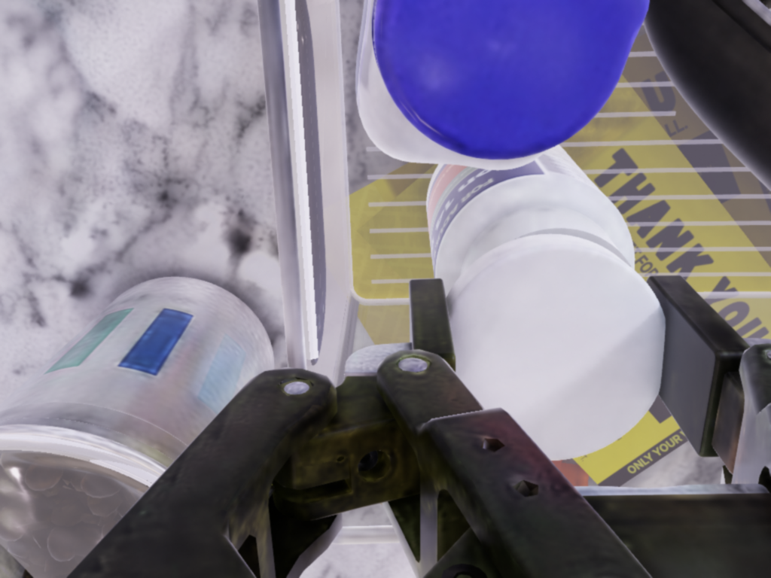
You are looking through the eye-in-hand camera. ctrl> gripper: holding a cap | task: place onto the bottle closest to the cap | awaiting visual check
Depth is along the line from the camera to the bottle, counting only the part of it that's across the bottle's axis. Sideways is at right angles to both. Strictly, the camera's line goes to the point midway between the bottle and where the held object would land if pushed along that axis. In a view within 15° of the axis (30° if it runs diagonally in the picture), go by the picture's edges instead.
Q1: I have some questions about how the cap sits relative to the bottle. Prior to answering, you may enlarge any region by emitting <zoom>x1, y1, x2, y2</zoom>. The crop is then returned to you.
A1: <zoom>370, 140, 710, 480</zoom>
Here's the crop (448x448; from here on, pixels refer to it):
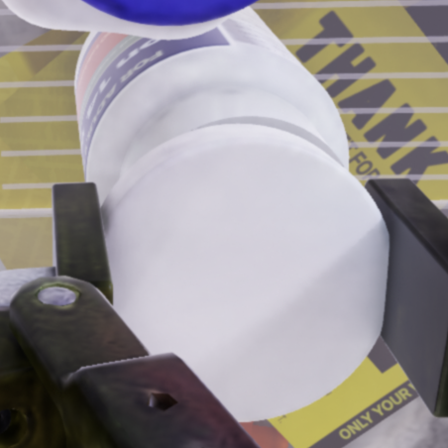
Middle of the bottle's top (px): (241, 225)
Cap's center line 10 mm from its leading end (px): (241, 285)
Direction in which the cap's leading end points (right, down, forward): [0.02, -0.27, 0.96]
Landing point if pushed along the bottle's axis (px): (214, 221)
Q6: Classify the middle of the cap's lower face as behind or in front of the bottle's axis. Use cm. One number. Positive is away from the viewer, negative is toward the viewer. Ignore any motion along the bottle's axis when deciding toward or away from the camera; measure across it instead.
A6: -0.3
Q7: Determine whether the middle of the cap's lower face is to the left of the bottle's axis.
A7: Yes
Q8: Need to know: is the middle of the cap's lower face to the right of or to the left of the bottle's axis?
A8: Left
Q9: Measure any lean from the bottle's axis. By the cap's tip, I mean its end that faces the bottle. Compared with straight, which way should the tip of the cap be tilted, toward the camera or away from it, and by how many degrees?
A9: Toward the camera, 7°
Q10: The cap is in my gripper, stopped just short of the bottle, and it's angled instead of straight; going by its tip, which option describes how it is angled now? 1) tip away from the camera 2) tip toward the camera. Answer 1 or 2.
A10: 1
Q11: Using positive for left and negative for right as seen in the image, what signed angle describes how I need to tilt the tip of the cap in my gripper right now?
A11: -3°
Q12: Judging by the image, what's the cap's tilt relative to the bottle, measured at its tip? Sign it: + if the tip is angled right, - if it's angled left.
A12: -3°
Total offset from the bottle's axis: 0.5 cm
